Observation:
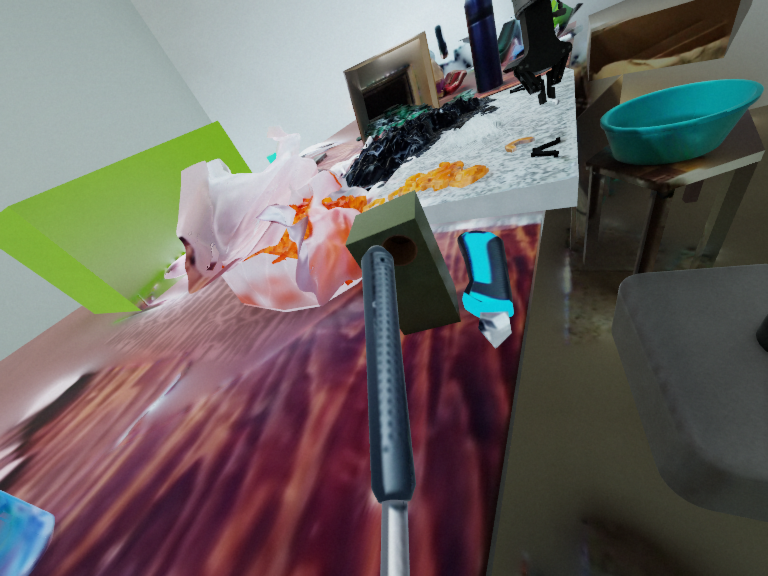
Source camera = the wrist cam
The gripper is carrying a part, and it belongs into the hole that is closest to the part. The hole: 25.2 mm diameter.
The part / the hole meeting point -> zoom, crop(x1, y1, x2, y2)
crop(300, 210, 450, 360)
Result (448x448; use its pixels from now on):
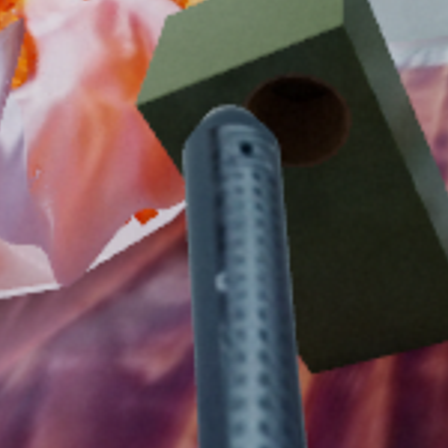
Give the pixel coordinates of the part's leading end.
(229, 127)
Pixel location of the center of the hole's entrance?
(295, 122)
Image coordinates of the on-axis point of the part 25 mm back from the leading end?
(232, 198)
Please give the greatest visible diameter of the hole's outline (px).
103
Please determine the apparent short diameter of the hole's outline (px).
86
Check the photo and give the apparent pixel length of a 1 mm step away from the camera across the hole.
3.4
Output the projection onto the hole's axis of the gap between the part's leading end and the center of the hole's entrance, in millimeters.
3
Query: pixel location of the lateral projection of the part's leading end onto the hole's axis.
(294, 129)
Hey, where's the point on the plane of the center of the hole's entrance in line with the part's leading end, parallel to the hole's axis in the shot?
(231, 120)
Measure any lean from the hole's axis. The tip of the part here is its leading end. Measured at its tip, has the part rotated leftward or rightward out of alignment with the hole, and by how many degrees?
Leftward, 8°
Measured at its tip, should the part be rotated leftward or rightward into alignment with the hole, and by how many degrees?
Rightward, 8°
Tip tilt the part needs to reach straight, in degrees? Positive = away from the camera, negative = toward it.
+5°
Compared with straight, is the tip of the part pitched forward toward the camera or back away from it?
The tip is pitched forward toward the camera.
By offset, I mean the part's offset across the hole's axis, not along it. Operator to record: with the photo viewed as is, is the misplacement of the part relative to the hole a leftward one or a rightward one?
Leftward
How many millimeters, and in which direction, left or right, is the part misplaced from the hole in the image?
16 mm, left
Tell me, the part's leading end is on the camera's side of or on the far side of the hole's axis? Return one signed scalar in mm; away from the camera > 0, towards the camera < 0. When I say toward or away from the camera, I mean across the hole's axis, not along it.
2
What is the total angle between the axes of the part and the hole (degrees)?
9
